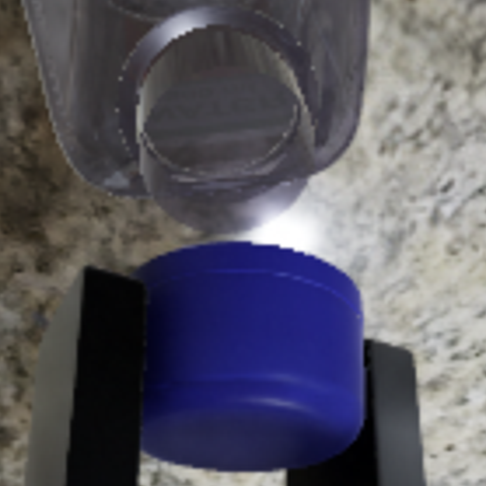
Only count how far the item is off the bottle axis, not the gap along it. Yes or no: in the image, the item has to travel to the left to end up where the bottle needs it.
No
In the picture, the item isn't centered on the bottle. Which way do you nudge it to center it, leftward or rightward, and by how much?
Rightward, 2 mm
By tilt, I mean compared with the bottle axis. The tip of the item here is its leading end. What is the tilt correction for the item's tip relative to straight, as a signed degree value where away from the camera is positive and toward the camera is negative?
+22.5°
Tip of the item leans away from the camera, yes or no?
No
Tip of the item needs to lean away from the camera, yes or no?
Yes
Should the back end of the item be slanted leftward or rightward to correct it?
It should be slanted rightward.
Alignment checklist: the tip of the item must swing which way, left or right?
left
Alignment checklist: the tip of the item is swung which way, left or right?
right
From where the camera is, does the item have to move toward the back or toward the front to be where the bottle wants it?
front
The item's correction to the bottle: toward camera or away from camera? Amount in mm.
Toward camera, 8 mm.
